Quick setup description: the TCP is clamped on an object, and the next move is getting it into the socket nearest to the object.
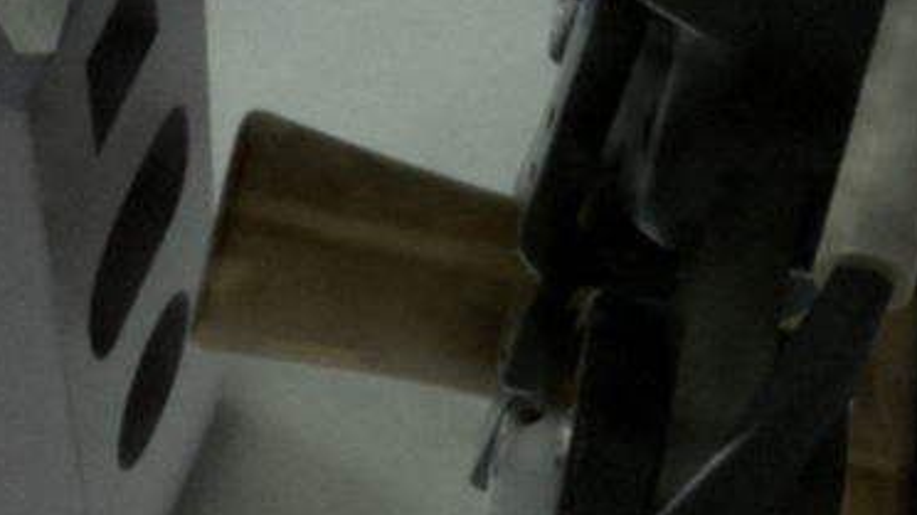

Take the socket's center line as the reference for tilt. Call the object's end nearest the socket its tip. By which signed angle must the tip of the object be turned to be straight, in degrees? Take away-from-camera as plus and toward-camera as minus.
+13°
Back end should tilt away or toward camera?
toward
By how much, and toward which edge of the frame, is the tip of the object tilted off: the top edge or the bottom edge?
4° toward the bottom edge
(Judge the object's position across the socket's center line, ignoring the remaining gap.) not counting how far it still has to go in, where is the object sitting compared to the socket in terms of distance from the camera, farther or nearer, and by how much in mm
farther, 2.4 mm
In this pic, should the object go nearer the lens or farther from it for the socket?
Nearer
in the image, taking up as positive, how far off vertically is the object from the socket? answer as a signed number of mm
+3.8 mm
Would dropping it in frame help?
Yes
